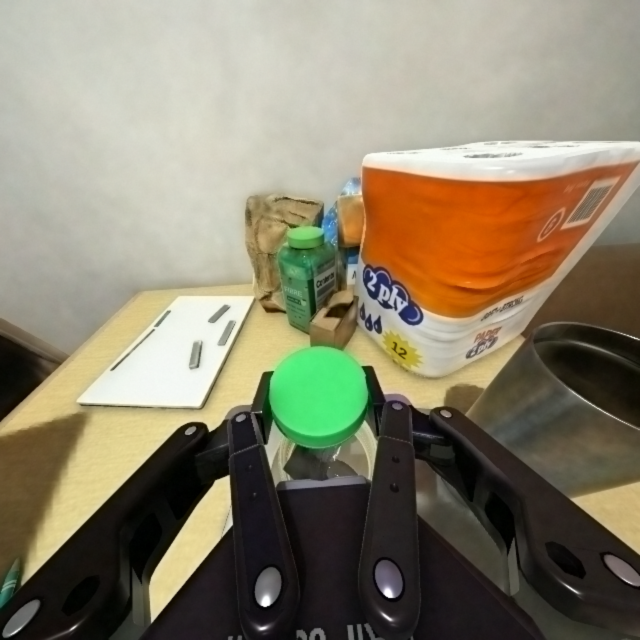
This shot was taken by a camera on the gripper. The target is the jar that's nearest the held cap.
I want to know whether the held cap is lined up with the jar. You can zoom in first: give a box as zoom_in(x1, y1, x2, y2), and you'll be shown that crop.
zoom_in(200, 310, 480, 590)
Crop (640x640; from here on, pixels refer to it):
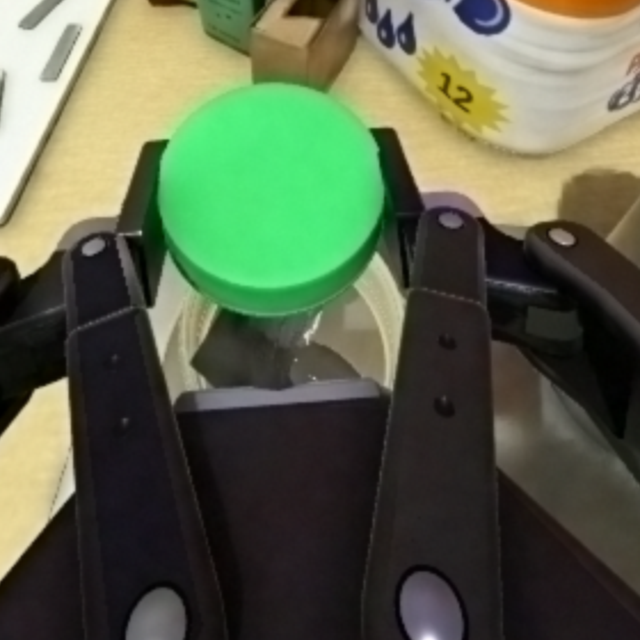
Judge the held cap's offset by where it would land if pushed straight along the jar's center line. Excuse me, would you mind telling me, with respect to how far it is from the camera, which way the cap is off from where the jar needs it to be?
Too far from the camera
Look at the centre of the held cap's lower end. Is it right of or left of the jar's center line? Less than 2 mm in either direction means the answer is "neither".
left
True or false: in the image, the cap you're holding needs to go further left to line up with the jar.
False
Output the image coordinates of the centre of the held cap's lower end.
[272, 195]
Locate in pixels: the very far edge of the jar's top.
[286, 208]
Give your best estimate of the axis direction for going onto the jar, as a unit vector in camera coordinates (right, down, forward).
[0.03, 0.76, 0.65]
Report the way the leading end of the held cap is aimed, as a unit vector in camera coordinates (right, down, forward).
[0.03, 0.76, 0.65]
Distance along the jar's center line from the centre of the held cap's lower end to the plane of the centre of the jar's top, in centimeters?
0.50 cm
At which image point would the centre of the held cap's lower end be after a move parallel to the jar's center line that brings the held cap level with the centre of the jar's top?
[273, 204]
